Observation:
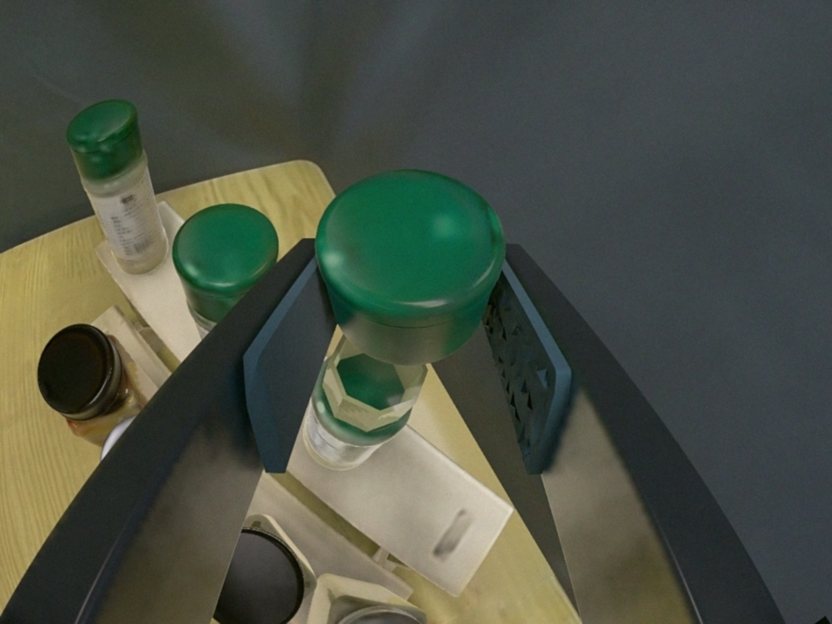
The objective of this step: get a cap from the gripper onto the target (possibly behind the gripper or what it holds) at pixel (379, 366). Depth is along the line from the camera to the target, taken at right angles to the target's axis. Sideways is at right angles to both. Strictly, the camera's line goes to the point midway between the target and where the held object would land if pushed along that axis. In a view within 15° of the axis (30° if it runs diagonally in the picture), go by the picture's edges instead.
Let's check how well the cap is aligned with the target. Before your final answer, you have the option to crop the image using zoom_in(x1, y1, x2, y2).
zoom_in(270, 200, 580, 510)
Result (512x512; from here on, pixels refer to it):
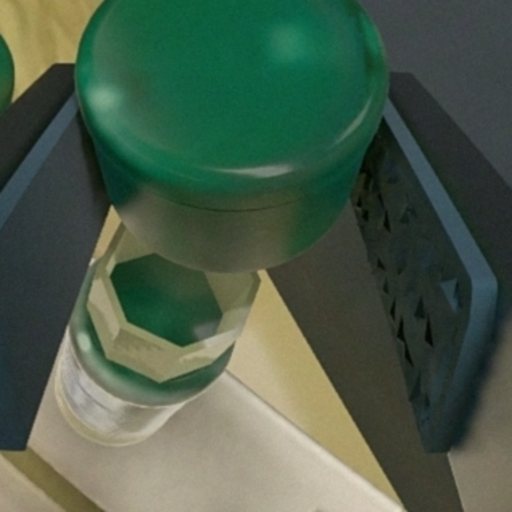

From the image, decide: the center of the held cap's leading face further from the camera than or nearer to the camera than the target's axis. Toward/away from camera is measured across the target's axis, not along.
Further

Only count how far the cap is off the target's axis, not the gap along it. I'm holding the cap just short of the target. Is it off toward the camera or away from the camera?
It's off away from the camera.

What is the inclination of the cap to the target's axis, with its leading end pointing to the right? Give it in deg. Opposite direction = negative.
13

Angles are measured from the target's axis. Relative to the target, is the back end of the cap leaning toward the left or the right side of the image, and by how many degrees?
Toward the left side, 13 degrees

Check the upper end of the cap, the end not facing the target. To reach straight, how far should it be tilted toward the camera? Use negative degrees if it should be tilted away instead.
-7°

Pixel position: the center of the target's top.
(181, 274)

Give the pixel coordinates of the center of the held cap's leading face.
(228, 157)

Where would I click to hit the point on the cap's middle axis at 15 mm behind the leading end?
(231, 91)

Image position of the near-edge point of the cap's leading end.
(173, 263)

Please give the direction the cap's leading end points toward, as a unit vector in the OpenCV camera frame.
[-0.03, 0.49, 0.87]

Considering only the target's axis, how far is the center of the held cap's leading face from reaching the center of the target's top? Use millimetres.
30.0 mm

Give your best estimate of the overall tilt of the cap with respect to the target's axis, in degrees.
15
